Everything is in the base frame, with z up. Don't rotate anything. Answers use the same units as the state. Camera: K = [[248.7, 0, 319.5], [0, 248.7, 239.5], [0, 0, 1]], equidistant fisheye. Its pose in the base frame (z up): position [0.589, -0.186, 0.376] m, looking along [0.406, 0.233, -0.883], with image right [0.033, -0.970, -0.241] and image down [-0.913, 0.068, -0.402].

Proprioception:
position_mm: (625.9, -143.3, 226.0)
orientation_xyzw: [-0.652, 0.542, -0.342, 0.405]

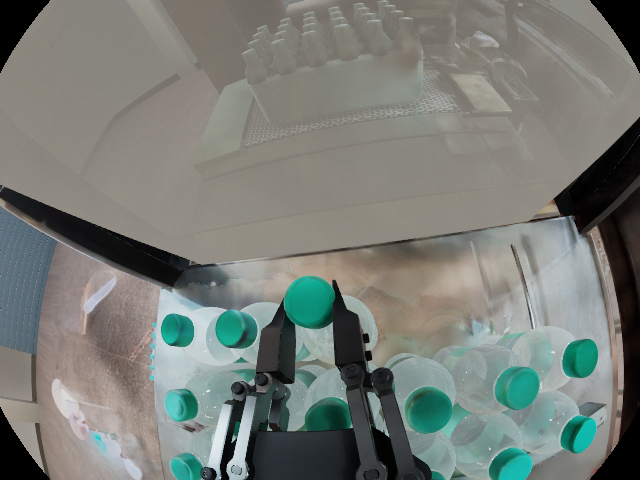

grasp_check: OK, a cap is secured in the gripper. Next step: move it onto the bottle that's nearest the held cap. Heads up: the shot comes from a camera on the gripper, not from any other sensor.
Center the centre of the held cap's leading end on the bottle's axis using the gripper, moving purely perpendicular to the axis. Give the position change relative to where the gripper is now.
(-10.6, -0.8, 0.0)
